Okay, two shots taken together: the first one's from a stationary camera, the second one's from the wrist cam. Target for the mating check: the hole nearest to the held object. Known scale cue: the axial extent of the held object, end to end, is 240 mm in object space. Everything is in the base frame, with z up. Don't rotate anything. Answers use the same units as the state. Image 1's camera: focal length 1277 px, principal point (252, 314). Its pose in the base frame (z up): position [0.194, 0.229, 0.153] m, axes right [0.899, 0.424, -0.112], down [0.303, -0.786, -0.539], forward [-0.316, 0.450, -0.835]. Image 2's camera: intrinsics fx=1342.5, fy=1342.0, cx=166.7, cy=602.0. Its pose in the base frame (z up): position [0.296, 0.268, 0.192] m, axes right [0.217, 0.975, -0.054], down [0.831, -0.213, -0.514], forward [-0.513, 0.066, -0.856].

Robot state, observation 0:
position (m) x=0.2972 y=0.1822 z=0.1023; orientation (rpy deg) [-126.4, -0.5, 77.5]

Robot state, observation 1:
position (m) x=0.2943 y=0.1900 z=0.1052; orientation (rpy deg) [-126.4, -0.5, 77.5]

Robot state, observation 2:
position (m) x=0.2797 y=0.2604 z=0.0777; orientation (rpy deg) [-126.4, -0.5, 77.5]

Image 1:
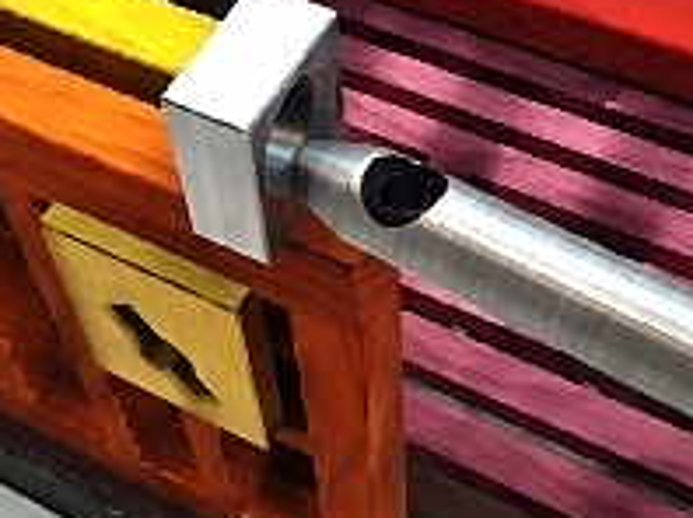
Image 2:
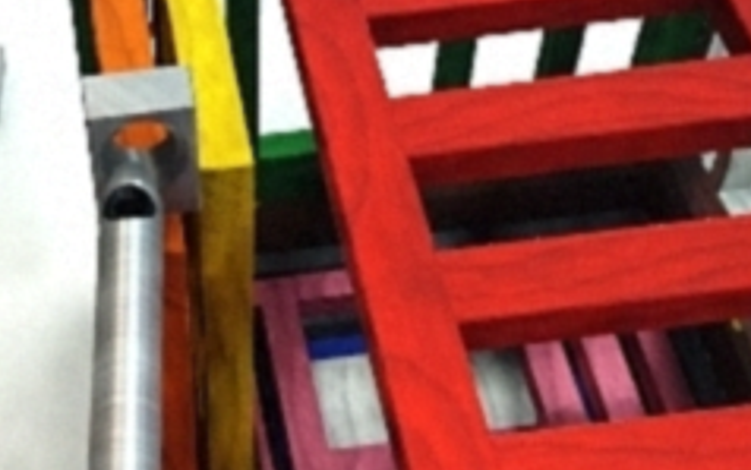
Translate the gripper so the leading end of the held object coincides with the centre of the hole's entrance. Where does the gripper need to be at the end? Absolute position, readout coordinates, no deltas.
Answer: x=0.2786 y=0.2624 z=0.0793

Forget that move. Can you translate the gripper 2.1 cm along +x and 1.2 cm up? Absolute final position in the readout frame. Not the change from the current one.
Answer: x=0.3007 y=0.2604 z=0.0897

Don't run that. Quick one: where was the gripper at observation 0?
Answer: x=0.2972 y=0.1822 z=0.1023
